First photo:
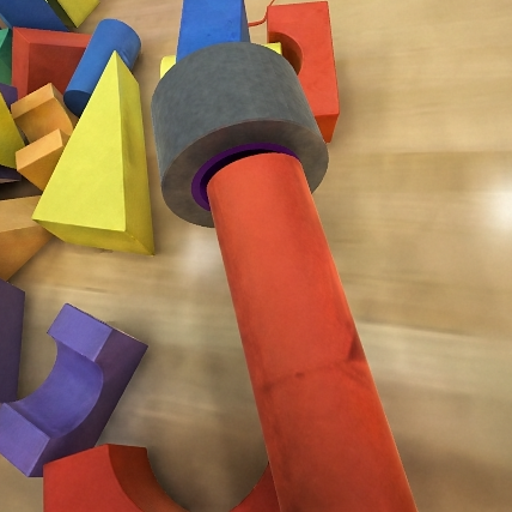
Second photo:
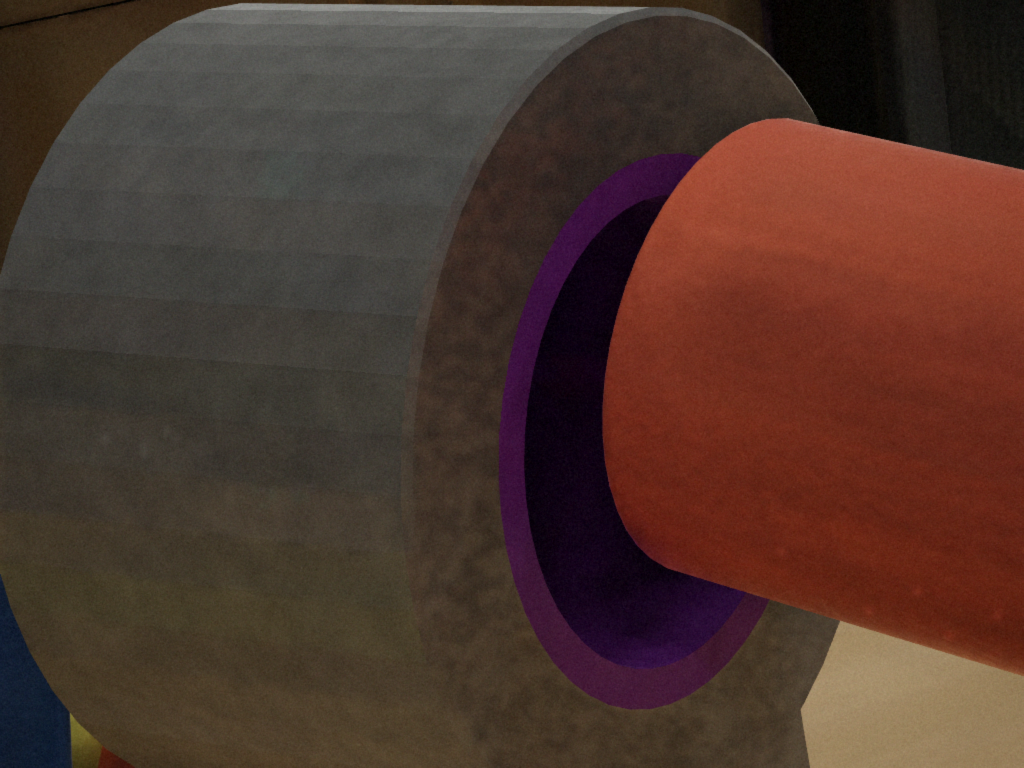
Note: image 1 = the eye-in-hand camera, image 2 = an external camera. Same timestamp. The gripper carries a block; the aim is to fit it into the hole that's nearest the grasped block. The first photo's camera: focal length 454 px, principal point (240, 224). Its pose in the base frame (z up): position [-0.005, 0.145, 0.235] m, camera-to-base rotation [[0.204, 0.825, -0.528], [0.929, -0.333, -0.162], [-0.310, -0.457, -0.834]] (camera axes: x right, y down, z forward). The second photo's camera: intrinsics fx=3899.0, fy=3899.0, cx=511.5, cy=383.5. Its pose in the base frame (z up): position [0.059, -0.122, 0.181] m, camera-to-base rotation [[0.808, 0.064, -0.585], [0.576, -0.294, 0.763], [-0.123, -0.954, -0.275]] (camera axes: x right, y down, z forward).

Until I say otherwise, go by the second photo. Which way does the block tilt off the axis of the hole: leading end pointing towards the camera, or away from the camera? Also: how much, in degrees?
2 degrees towards

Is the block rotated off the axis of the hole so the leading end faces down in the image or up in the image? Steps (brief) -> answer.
Leading end at (734, 345)
20 mm back along its center line: (949, 401)
If it were straight, that would be at (952, 360)
The difference has a component of 41.1 px down in the image
At about 12.94 px/mm, that's 41.1 / 12.94 = 3.2 mm
Its back end leans asin(3.2 / 20) = 9° that way, so its leading end points up in the image
Final answer: up

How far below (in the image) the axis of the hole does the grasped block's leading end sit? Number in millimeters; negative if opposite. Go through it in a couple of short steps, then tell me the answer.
Leading end at (734, 345), hole at (665, 431)
Gap along the axis ≈ 5.0 mm
Pushed straight in, it lands at (682, 342)
Its miss has a component of 90.9 px up in the image
Scale that way ≈ 12.37 px/mm
Offset = 90.9 / 12.37 = 7.3 mm
Final answer: -7.3

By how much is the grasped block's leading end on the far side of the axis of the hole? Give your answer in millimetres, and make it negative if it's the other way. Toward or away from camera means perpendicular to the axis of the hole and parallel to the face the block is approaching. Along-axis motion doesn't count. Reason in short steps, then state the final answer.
The second photo: leading end at (734, 345), hole at (665, 431)
The first photo: leading end at (254, 179), hole at (246, 182)
Let g be the gap along the axis, d the offset away from the second photo's camera, and s the offset downward in the second photo
s ≈ -7.3 mm
In the second photo it looks 4.9 mm out along the axis: 0.83 g + 0.55 d + 0.01 s = 4.9
In the first photo it looks 2.9 mm across the axis (right is positive): 0.98 d - 0.19 s = 2.9
Solving: g = 5.0 mm, d = 1.5 mm
Final answer: 1.5
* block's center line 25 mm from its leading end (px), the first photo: (270, 239)
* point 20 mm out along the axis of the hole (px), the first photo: (258, 223)
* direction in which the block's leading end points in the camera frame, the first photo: [-0.23, -0.90, 0.38]
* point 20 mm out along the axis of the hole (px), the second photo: (879, 450)
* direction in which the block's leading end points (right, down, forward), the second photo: [-0.80, -0.22, 0.55]
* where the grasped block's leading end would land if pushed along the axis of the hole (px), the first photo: (251, 170)

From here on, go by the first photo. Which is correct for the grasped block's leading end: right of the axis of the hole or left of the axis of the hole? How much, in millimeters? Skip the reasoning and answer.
3.0 mm right

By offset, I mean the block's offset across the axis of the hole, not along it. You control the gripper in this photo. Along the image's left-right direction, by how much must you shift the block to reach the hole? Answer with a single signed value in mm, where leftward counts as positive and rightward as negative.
+3.0 mm
